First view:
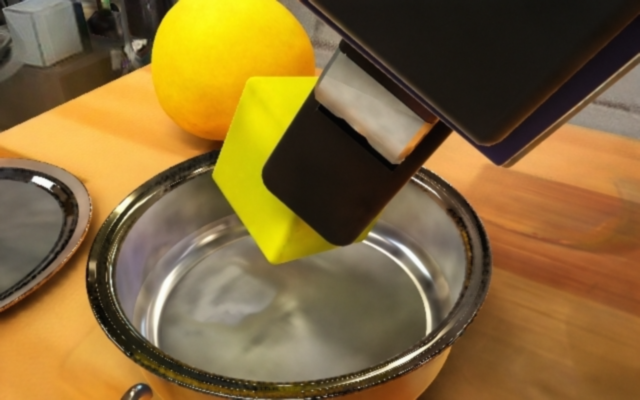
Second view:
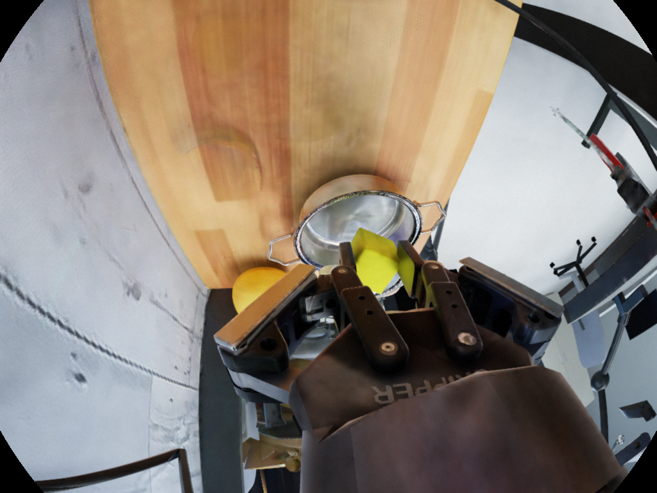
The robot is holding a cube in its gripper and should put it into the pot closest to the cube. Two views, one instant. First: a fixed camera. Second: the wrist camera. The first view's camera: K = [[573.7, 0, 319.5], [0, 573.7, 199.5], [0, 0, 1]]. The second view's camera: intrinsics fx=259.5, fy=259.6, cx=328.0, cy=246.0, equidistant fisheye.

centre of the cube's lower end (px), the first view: (288,210)
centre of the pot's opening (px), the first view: (291,232)
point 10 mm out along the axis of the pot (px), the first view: (289,200)
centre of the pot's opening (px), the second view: (360,240)
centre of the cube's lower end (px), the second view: (367,249)
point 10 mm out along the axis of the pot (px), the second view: (362,251)
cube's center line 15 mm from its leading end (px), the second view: (370,260)
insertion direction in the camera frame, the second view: [-0.12, -0.79, 0.59]
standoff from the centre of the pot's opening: 10.0 mm
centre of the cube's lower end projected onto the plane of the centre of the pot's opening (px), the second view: (365,239)
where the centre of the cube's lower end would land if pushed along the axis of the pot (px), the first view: (289,242)
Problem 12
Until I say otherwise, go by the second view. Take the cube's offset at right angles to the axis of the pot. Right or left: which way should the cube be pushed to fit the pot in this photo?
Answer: It should be pushed to the left.
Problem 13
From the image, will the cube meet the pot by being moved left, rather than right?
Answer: Yes
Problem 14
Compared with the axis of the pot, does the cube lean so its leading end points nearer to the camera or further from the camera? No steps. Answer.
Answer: further
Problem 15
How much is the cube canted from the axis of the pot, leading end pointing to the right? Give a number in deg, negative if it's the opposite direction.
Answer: 0
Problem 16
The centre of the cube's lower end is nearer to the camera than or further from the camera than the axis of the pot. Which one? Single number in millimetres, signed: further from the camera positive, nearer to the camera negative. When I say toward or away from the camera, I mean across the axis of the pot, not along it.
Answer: -0.7
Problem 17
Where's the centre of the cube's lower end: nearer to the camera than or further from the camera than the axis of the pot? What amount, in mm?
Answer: 0.7 mm nearer
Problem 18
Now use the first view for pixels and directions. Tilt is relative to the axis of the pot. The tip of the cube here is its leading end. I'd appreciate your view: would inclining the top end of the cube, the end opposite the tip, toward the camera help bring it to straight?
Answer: No
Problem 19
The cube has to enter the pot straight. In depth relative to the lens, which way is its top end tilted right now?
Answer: Toward the lens
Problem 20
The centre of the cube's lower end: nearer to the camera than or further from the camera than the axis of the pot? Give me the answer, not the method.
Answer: nearer
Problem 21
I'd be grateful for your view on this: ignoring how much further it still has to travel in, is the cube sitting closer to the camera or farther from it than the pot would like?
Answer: closer
